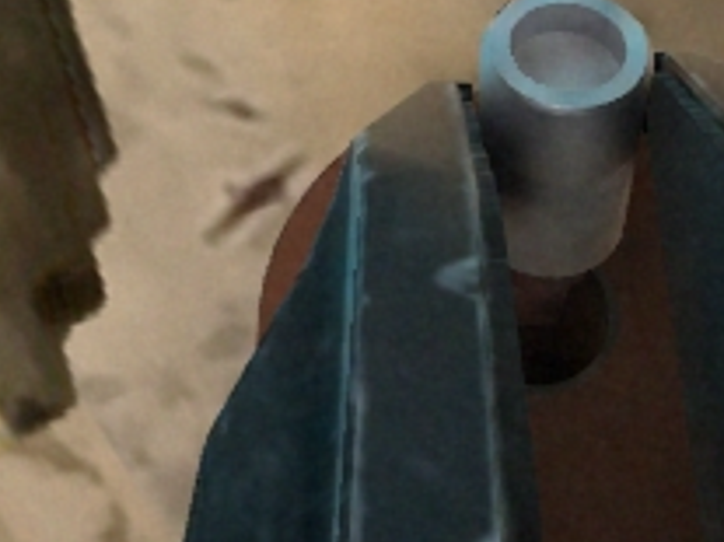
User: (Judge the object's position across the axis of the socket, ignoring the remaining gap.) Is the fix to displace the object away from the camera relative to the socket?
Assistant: Yes
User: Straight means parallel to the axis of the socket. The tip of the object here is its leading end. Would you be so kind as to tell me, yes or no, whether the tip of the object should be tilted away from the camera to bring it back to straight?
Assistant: Yes
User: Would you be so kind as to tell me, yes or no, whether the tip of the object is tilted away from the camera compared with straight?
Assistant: No
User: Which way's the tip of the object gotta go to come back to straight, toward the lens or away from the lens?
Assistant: Away
